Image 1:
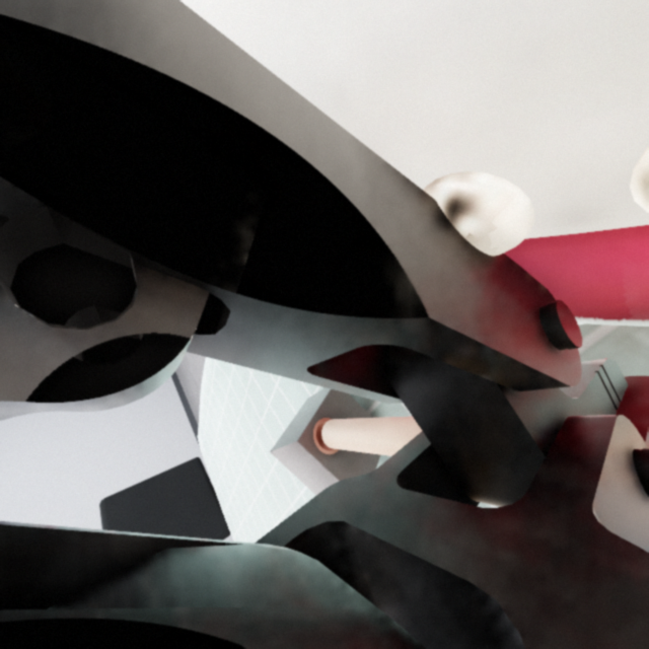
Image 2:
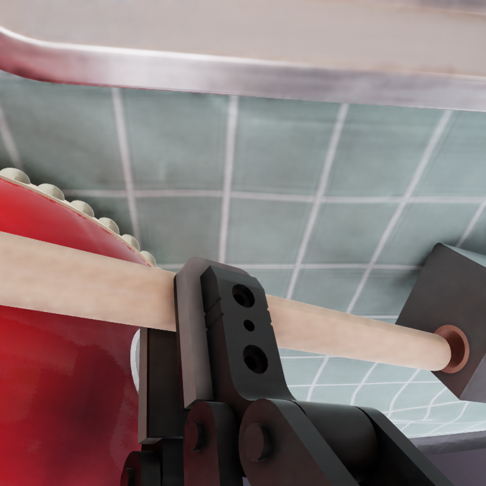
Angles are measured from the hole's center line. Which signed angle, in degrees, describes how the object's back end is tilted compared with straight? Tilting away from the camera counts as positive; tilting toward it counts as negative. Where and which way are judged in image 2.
-12°
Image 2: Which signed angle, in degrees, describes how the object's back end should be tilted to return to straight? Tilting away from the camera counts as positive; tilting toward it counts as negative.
+12°
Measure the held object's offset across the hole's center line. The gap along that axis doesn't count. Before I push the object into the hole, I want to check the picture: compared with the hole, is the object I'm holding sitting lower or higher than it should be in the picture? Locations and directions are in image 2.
lower
